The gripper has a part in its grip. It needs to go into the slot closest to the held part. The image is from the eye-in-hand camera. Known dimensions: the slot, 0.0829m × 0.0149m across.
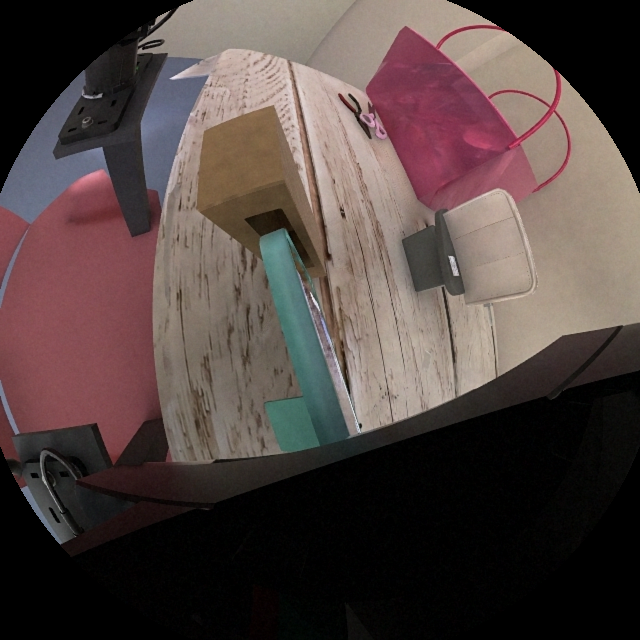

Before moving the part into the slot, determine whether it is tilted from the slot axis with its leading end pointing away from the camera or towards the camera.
away

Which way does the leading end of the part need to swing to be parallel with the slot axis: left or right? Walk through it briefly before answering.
Leading end at [290, 259]
50 mm back along its center line: [320, 354]
If it were straight, that would be at [306, 357]
The difference has a component of 13.6 px right
At about 2.09 px/mm, that's 13.6 / 2.09 = 6.5 mm
Its tail end leans asin(6.5 / 50) = 7° that way, so its leading end points left
Answer: right

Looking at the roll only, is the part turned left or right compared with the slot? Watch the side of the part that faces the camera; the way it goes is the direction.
right
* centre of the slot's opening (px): [289, 249]
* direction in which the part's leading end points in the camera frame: [-0.30, -0.94, 0.16]
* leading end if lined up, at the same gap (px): [291, 259]
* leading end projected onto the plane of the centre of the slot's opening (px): [289, 249]
